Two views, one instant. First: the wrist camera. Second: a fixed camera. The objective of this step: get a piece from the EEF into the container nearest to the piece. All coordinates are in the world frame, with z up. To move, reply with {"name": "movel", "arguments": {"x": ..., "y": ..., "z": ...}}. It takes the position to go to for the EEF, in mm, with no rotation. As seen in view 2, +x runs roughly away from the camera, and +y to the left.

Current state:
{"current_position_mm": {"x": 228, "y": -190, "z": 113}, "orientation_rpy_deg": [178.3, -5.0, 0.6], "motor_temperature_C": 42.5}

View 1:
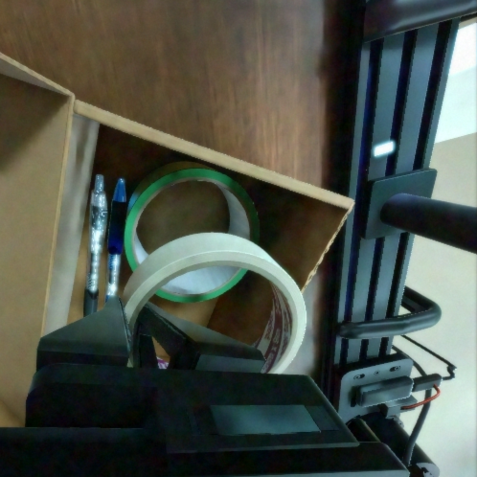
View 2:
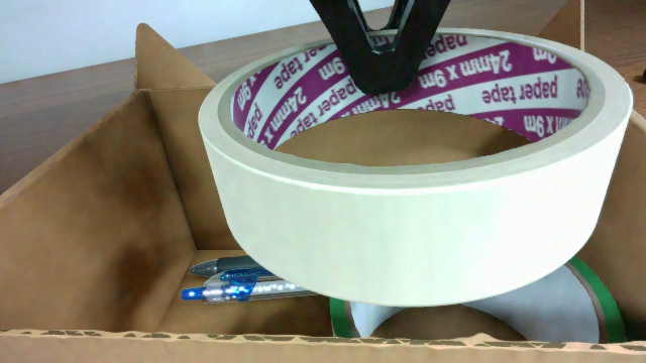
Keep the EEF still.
{"name": "movel", "arguments": {"x": 228, "y": -190, "z": 113}}
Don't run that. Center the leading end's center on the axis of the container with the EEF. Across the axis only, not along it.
{"name": "movel", "arguments": {"x": 244, "y": -170, "z": 113}}
